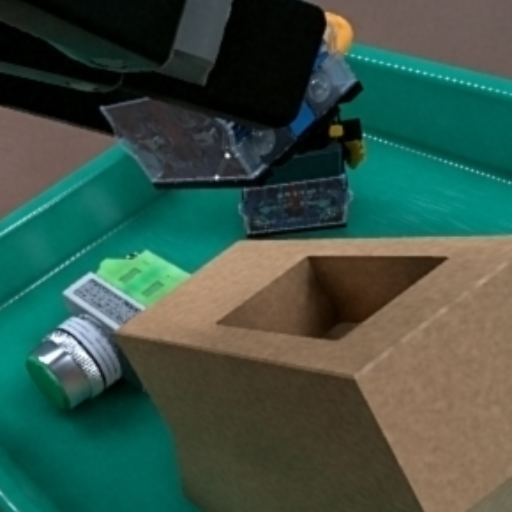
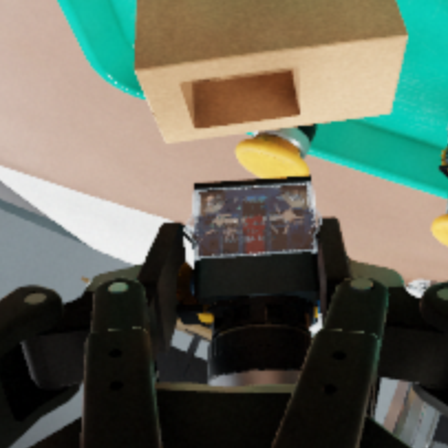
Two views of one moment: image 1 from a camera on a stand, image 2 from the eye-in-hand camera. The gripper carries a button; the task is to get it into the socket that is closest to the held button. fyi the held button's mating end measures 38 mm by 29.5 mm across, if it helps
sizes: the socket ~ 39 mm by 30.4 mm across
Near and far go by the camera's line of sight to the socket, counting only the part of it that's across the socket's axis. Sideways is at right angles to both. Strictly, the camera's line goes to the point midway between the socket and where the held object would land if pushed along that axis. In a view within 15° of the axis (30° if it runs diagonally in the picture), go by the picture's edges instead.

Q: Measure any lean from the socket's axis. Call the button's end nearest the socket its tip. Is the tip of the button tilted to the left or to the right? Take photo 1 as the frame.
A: The tip is tilted to the right.
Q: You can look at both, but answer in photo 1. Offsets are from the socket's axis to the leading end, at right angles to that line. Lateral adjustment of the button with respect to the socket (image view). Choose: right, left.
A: Left
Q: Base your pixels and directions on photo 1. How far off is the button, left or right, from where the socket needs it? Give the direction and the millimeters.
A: 1.3 mm right
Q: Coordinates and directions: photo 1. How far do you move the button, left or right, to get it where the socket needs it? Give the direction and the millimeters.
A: 1.3 mm left
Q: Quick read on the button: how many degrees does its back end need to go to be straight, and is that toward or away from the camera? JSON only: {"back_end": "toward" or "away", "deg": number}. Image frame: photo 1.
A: {"back_end": "away", "deg": 8}
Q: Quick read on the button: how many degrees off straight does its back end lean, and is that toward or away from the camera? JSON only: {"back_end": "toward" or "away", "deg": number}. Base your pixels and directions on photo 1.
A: {"back_end": "toward", "deg": 8}
